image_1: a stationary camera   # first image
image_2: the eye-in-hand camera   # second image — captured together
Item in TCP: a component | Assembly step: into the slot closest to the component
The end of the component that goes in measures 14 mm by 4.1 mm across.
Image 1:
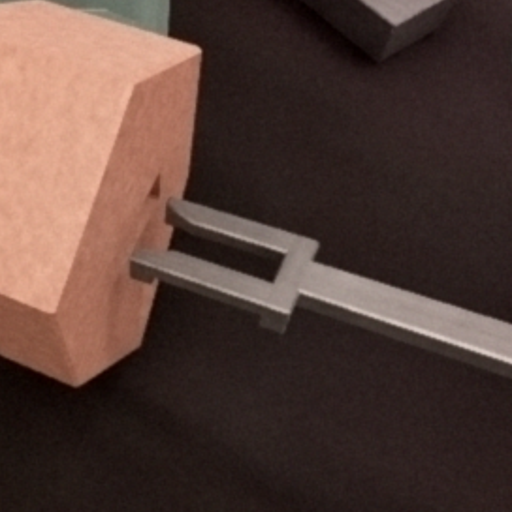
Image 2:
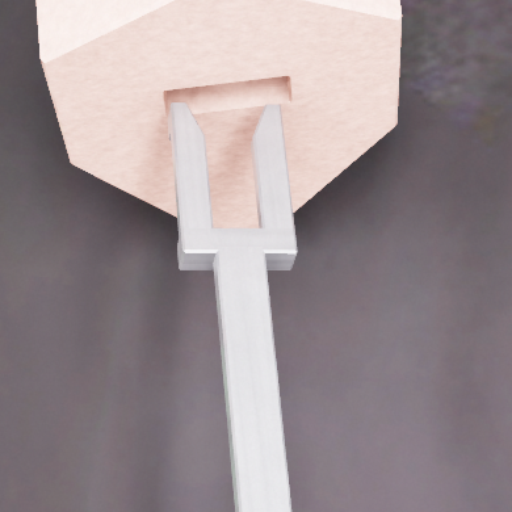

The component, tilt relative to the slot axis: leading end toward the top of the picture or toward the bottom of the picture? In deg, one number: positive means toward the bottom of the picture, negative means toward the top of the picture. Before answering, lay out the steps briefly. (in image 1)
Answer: Leading end at (149, 235)
30 mm back along its center line: (363, 306)
If it were straight, that would be at (358, 312)
The difference has a component of 7.9 px toward the top of the picture
At about 7.89 px/mm, that's 7.9 / 7.89 = 1.0 mm
Its rear end leans asin(1.0 / 30) = 2° that way, so its leading end points toward the bottom of the picture
Answer: 2
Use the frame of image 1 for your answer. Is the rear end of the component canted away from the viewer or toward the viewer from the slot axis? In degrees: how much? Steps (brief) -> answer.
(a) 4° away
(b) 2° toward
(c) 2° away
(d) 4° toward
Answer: Leading end at (149, 235)
30 mm back along its center line: (363, 306)
If it were straight, that would be at (358, 312)
The difference has a component of 2.9 px toward the viewer
At about 1.31 px/mm, that's 2.9 / 1.31 = 2.2 mm
Its rear end leans asin(2.2 / 30) = 4° that way, so its leading end points away from the viewer
Answer: d
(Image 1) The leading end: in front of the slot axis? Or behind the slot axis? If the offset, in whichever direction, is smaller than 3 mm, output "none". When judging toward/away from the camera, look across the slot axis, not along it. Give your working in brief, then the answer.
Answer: Image 1: leading end at (149, 235), slot at (137, 227)
Image 2: leading end at (223, 111), slot at (227, 96)
Let g be the gap along the axis, d the offset away from image 1's camera, and s the offset downward in image 1
s ≈ 0.4 mm
In image 1 it looks 2.0 mm out along the axis: 0.97 g + 0.24 d = 2.0
In image 2 it looks -0.7 mm across the axis (right is positive): 0.53 d - 0.84 s = -0.7
Solving: g = 2.2 mm, d = -0.7 mm
Answer: none
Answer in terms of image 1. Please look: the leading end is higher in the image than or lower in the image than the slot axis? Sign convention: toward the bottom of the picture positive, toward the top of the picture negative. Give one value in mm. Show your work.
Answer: Leading end at (149, 235), slot at (137, 227)
Gap along the axis ≈ 2.3 mm
Pushed straight in, it lands at (135, 230)
Its miss has a component of 3.1 px toward the bottom of the picture
Scale that way ≈ 7.17 px/mm
Offset = 3.1 / 7.17 = 0.4 mm
Answer: 0.4
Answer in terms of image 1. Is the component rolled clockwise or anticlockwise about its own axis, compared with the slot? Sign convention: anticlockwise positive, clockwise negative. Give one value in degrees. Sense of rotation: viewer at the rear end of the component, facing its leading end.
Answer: -12
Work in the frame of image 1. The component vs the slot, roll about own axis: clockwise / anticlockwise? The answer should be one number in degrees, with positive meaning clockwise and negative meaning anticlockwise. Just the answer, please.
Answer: 12
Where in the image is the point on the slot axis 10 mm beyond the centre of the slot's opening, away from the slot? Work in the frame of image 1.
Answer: (202, 251)
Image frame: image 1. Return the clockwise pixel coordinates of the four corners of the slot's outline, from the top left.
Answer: (160, 170), (159, 198), (114, 284), (111, 260)
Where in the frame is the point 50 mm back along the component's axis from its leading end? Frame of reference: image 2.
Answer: (258, 470)
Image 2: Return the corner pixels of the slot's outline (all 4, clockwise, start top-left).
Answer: (161, 90), (290, 75), (292, 102), (166, 117)
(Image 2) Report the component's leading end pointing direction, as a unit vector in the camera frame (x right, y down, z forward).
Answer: [-0.08, -0.90, 0.42]
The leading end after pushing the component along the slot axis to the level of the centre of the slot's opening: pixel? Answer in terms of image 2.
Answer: (222, 96)
